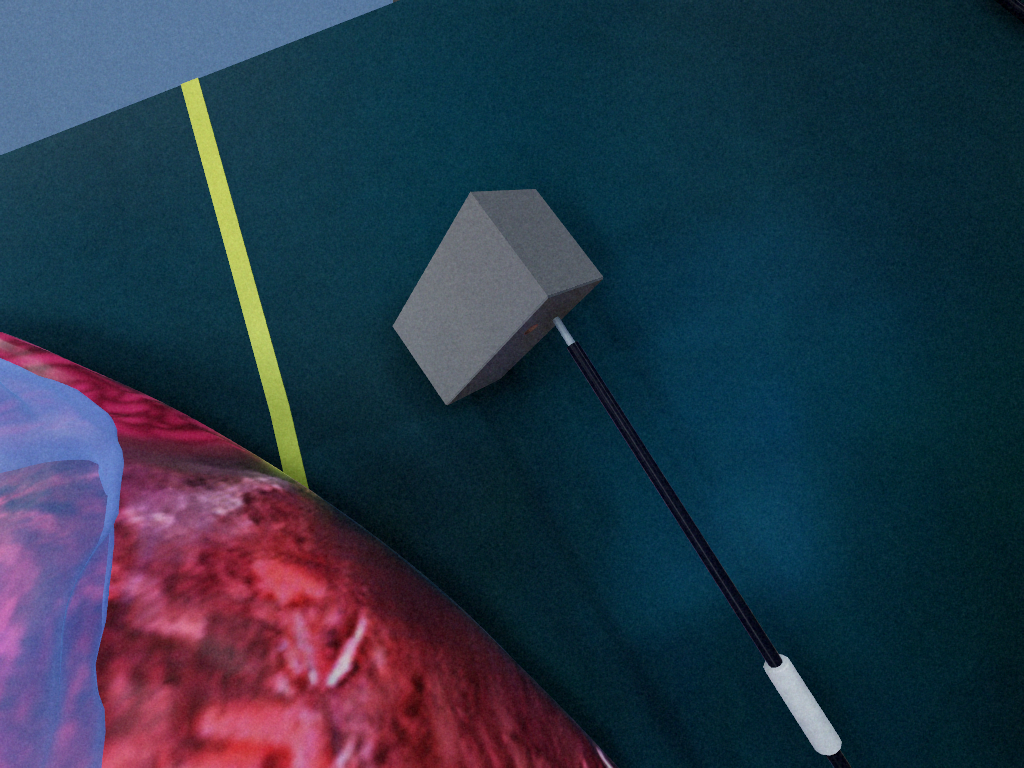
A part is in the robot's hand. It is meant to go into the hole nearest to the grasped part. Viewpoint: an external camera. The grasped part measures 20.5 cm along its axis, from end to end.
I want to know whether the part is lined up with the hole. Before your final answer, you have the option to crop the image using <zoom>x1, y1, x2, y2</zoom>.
<zoom>500, 280, 610, 390</zoom>
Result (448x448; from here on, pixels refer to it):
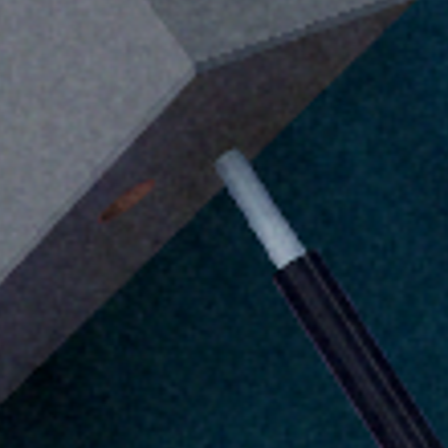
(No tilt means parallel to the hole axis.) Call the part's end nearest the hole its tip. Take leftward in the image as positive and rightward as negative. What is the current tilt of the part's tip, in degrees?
-3.8°
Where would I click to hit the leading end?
(226, 156)
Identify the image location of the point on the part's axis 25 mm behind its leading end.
(398, 426)
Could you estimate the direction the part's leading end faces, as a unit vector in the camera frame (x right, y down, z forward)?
[-0.52, -0.85, 0.13]
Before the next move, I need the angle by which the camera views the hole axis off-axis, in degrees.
78.3°
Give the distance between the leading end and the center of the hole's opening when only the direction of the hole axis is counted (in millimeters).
1.7 mm
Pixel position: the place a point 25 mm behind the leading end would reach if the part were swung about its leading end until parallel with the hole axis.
(416, 414)
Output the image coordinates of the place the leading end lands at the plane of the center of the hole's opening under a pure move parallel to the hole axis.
(213, 139)
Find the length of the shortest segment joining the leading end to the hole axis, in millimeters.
8.4 mm
